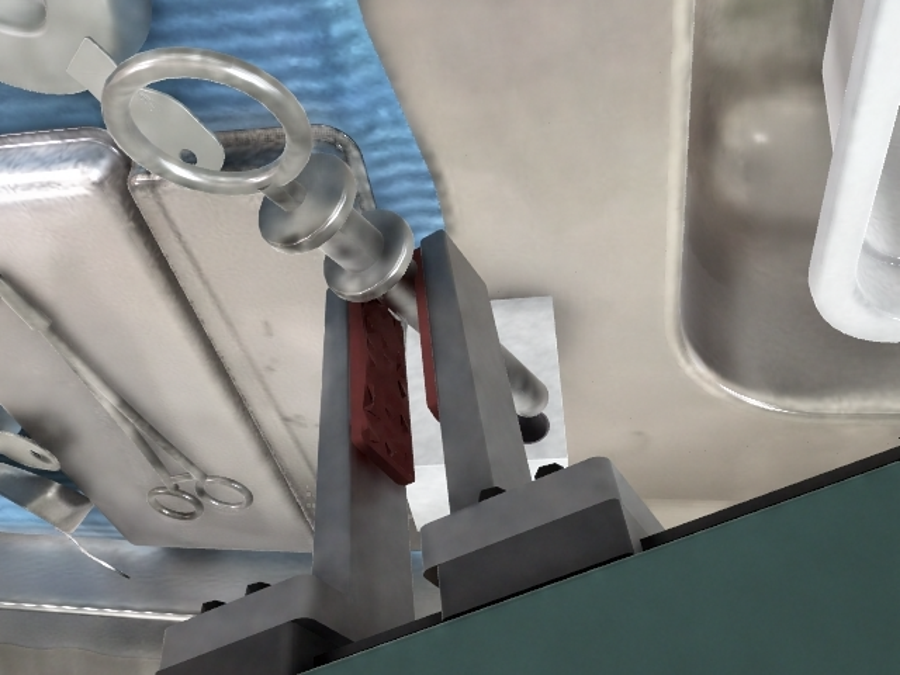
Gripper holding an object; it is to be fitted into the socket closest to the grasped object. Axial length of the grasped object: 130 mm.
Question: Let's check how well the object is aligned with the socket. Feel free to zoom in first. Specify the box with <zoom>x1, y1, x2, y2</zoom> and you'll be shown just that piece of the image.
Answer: <zoom>420, 300, 610, 490</zoom>
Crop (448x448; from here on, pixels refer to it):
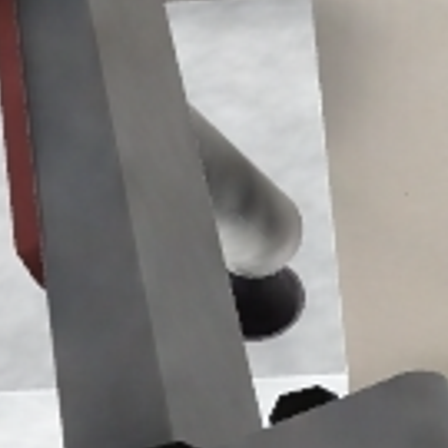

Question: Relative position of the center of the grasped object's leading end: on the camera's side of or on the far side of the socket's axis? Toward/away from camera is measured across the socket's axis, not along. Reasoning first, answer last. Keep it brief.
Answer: Leading end at (265, 238), socket at (250, 297)
Gap along the axis ≈ 18.6 mm
Pushed straight in, it lands at (272, 335)
Its miss has a component of 39.0 px towards the camera
Scale that way ≈ 7.18 px/mm
Offset = 39.0 / 7.18 = 5.4 mm
Final answer: camera's side

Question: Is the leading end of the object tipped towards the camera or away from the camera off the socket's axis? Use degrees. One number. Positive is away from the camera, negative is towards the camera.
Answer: 14

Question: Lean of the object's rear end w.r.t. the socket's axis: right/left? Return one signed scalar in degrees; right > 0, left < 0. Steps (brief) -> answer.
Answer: Leading end at (265, 238)
10 mm back along its center line: (226, 205)
If it were straight, that would be at (260, 180)
The difference has a component of 36.1 px left
At about 9.69 px/mm, that's 36.1 / 9.69 = 3.7 mm
Its rear end leans asin(3.7 / 10) = 22° that way, so its leading end points right
Final answer: -22
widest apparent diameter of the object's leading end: 92 px
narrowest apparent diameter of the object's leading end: 79 px
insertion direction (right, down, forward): [0.12, 0.66, 0.74]
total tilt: 26°
